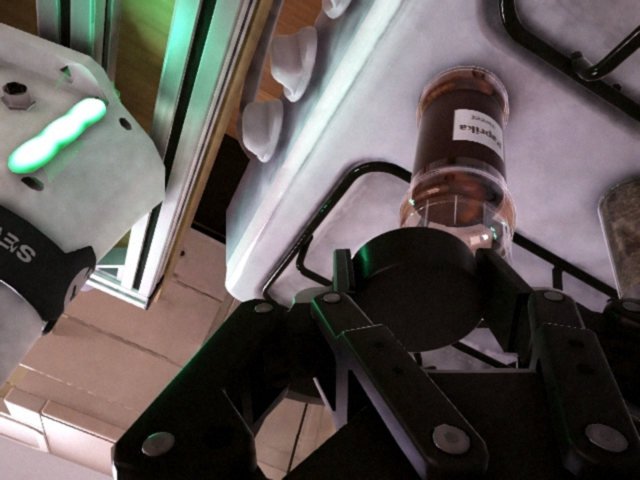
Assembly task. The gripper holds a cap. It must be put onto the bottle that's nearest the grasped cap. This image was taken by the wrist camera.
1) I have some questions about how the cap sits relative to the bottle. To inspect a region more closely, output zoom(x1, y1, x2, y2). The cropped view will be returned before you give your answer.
zoom(260, 80, 630, 450)
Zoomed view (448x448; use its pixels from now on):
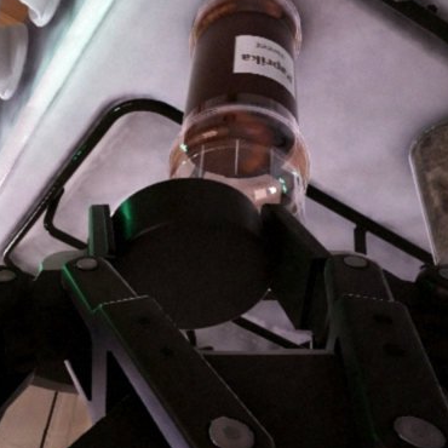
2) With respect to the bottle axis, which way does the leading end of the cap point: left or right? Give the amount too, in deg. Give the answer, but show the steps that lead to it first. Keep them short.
Leading end at (182, 237)
10 mm back along its center line: (186, 260)
If it were straight, that would be at (179, 262)
The difference has a component of 6.8 px right
At about 3.29 px/mm, that's 6.8 / 3.29 = 2.1 mm
Its back end leans asin(2.1 / 10) = 12° that way, so its leading end points left
=> left, 12 degrees
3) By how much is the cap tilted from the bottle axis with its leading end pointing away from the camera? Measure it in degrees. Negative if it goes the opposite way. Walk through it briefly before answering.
Leading end at (182, 237)
10 mm back along its center line: (186, 260)
If it were straight, that would be at (179, 262)
The difference has a component of 2.5 px toward the camera
At about 1.87 px/mm, that's 2.5 / 1.87 = 1.3 mm
Its back end leans asin(1.3 / 10) = 7° that way, so its leading end points away from the camera
=> 7
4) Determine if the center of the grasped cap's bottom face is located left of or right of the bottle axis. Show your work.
Leading end at (182, 237), bottle at (233, 219)
Gap along the axis ≈ 10.6 mm
Pushed straight on, it lands at (185, 212)
Its miss has a component of 48.4 px left
Scale that way ≈ 3.1 px/mm
Offset = 48.4 / 3.1 = 15.6 mm
=> left
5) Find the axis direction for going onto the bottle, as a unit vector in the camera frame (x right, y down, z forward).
[0.23, -0.73, 0.64]
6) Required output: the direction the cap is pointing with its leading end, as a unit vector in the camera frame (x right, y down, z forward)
[0.04, -0.64, 0.77]
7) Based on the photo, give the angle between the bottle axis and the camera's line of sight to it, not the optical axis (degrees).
50 degrees
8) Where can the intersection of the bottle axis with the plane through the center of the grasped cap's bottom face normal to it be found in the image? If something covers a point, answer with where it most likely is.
(232, 244)
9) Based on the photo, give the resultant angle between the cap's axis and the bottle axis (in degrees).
14 degrees
